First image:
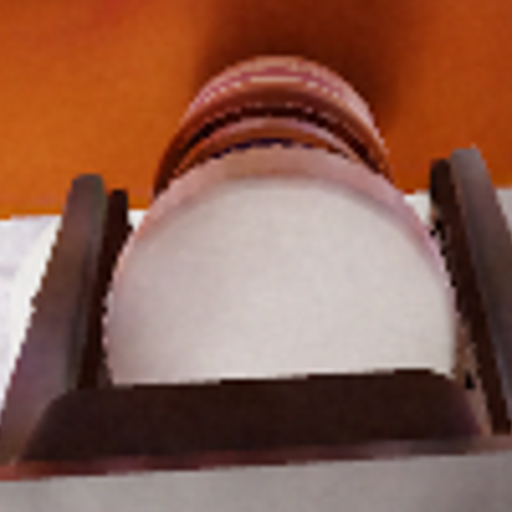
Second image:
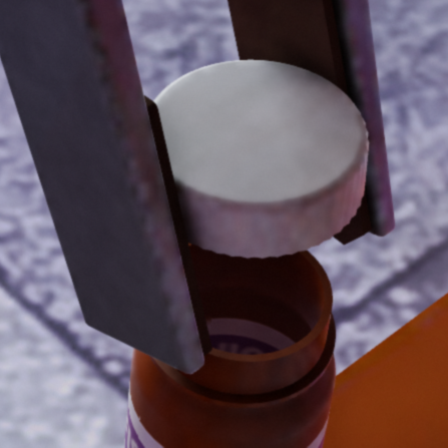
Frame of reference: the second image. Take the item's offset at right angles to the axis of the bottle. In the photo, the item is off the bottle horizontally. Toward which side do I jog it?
The right side

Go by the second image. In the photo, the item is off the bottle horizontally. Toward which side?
The left side

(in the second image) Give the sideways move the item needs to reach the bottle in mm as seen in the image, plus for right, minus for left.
+1.2 mm

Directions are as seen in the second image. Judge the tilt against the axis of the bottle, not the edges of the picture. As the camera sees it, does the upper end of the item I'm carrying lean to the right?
No

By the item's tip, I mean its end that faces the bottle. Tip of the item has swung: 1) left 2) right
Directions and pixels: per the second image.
2

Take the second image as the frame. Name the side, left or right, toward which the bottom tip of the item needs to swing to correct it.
left

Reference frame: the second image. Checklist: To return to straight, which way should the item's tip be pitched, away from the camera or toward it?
The tip should be pitched 3° away from the camera.

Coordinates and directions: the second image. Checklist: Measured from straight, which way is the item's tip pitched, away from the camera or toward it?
The tip is pitched 3° toward the camera.

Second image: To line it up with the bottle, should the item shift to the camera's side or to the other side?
the other side
